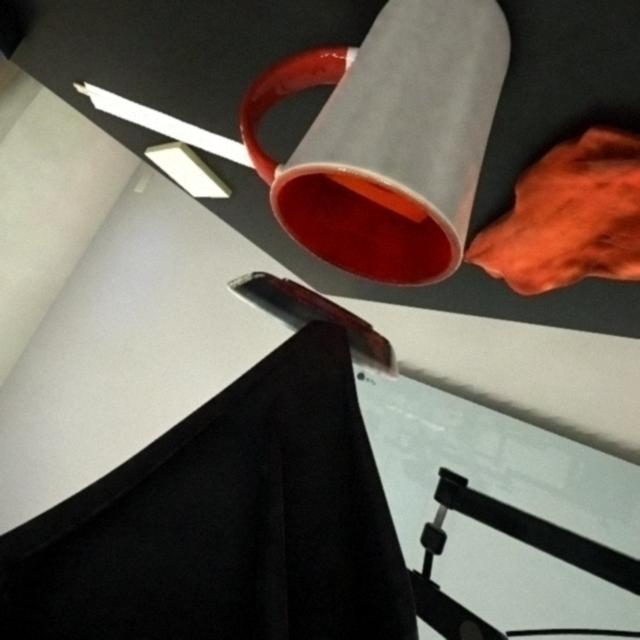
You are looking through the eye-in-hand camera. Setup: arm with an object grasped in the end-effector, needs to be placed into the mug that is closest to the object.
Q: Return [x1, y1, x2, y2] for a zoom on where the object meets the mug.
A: [140, 50, 520, 430]
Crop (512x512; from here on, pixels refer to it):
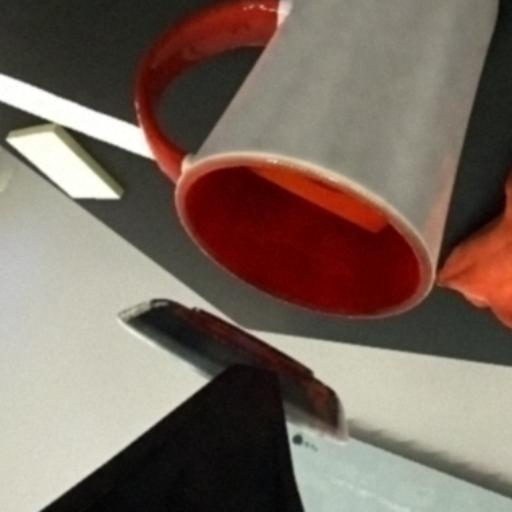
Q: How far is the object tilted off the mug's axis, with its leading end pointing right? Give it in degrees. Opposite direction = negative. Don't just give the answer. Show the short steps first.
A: Leading end at (254, 339)
10 mm back along its center line: (240, 365)
If it were straight, that would be at (243, 366)
The difference has a component of 3.1 px left
At about 2.93 px/mm, that's 3.1 / 2.93 = 1.1 mm
Its back end leans asin(1.1 / 10) = 6° that way, so its leading end points right
So: 6
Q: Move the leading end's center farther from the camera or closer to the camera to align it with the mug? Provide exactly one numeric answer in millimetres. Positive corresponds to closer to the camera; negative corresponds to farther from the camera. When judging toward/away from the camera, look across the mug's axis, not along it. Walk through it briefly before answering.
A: Leading end at (254, 339), mug at (294, 257)
Gap along the axis ≈ 31.6 mm
Pushed straight in, it lands at (287, 260)
Its miss has a component of 5.4 px farther from the camera
Scale that way ≈ 1.3 px/mm
Offset = 5.4 / 1.3 = 4.2 mm
So: 4.2
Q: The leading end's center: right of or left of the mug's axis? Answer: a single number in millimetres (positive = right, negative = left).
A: -1.6
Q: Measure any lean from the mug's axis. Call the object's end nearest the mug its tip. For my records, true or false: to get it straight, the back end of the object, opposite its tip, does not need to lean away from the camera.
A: True
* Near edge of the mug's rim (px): (326, 184)
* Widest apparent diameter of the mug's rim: 250 px
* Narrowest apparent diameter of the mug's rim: 120 px
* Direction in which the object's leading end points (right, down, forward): [0.48, -0.87, -0.02]
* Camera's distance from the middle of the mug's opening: 14.8 cm
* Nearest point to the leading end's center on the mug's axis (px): (259, 339)
